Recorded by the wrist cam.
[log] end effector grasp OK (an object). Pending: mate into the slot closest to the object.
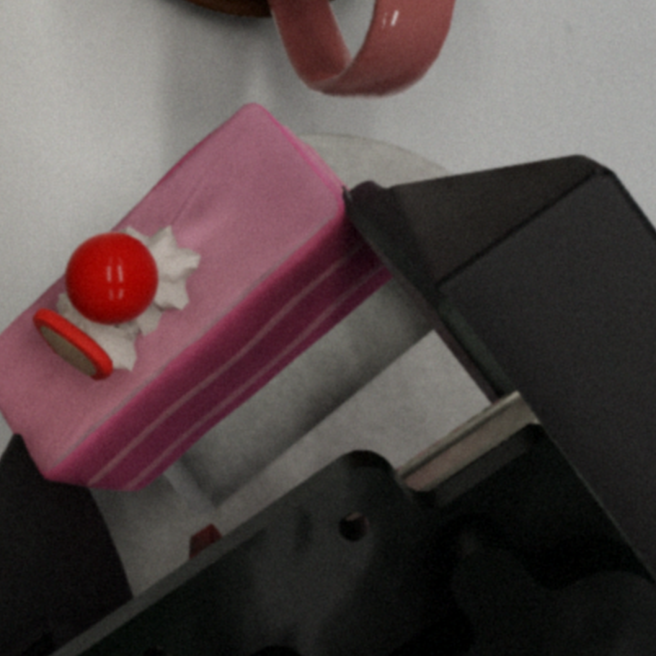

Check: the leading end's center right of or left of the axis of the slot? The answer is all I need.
right
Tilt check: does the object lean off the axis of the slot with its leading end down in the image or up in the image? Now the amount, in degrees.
up, 9°
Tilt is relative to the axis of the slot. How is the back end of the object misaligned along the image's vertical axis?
Tilted down
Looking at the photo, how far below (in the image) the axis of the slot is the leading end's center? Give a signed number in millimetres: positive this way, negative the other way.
2.6
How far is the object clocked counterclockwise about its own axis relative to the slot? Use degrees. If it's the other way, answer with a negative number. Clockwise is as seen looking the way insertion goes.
-2
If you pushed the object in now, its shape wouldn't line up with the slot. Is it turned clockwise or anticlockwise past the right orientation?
It's turned clockwise past it.
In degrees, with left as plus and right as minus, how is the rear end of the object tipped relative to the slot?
+4°
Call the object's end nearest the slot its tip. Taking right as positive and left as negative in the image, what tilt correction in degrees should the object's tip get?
-4°
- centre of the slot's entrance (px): (280, 370)
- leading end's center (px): (226, 326)
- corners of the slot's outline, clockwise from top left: (127, 422), (356, 223), (446, 317), (201, 531)
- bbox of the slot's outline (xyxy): [127, 223, 446, 531]
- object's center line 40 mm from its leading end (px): (122, 291)
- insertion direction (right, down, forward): [0.32, 0.40, 0.86]
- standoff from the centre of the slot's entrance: 42.0 mm
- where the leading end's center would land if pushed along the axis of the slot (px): (290, 381)
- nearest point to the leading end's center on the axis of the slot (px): (215, 314)
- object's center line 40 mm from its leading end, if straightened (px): (139, 251)
